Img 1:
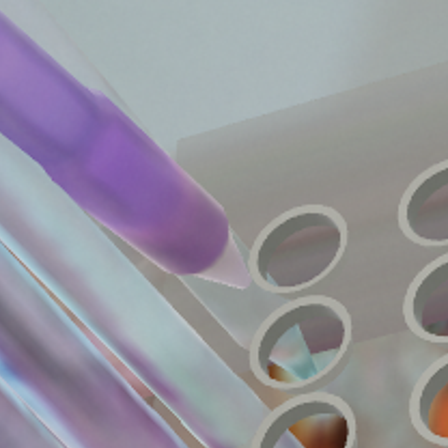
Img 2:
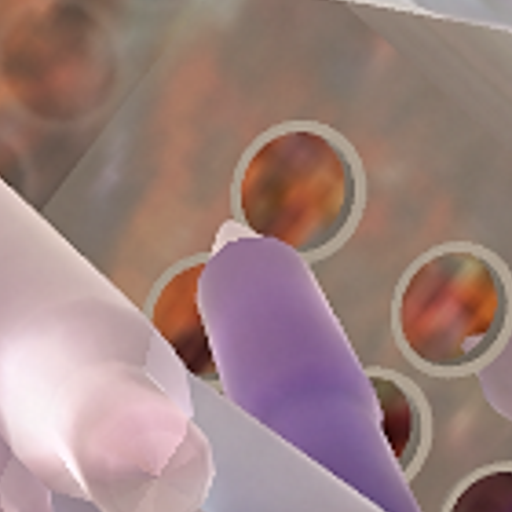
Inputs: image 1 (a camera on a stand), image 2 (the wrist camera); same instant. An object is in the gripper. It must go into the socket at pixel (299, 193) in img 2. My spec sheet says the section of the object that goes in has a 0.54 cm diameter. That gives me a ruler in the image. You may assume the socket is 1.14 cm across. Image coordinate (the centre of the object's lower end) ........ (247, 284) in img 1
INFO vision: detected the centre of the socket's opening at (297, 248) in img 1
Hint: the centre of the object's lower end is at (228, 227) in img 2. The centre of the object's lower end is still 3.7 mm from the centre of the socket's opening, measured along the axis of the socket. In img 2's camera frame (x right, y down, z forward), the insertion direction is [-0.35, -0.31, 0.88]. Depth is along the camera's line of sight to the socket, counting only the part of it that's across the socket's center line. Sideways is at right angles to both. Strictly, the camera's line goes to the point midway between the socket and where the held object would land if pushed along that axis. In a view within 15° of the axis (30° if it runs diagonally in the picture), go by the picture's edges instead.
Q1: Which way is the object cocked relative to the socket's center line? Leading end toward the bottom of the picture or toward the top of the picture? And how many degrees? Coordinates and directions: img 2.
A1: up, 14 deg
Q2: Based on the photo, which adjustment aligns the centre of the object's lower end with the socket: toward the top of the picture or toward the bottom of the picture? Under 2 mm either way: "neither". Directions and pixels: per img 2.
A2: up
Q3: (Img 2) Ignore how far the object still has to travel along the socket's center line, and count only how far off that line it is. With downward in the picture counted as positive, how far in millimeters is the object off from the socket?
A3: +6 mm
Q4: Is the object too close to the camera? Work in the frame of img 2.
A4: Yes.
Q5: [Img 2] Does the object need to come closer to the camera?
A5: No.
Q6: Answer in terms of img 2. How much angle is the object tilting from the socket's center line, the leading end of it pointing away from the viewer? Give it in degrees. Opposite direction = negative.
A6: 3
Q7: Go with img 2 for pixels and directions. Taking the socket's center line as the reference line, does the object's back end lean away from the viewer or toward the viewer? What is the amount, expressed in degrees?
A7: toward, 3 deg
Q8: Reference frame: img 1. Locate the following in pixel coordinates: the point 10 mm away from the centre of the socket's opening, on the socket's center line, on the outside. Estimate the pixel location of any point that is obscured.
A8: (263, 200)
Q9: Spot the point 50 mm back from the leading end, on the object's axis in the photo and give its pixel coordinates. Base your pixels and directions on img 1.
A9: (42, 109)
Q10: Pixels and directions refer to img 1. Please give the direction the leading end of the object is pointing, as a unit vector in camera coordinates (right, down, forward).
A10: [0.38, 0.35, 0.86]
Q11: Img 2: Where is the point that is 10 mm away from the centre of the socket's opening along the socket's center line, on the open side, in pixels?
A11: (334, 209)
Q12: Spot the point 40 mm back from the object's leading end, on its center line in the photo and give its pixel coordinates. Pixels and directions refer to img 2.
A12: (302, 405)
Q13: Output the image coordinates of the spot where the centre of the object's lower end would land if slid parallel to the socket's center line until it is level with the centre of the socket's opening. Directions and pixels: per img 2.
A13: (216, 220)
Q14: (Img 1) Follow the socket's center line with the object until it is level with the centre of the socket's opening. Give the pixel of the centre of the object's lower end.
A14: (260, 301)
